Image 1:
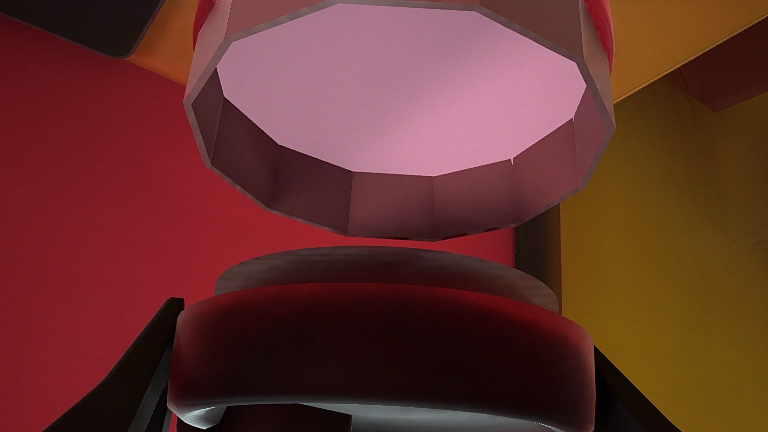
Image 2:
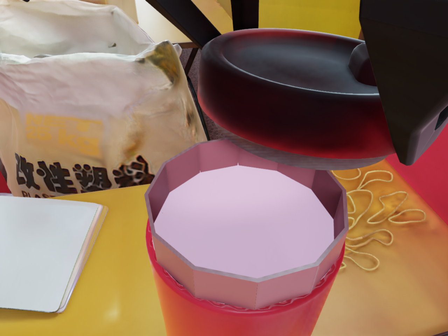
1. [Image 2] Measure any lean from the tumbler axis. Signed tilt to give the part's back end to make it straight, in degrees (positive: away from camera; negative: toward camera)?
-5°

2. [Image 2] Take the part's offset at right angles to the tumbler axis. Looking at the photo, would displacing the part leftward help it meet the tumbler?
Yes

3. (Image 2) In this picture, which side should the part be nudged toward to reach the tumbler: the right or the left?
It should be nudged toward the left.

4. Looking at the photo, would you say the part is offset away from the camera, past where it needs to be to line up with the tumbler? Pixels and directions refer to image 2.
Yes

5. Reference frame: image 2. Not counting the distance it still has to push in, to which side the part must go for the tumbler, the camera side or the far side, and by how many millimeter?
To the camera side, 28 mm.

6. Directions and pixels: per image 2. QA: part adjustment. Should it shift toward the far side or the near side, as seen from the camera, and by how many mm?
Near side, 28 mm

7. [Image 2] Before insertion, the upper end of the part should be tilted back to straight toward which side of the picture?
Left

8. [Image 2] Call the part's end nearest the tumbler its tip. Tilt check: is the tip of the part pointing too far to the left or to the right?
left
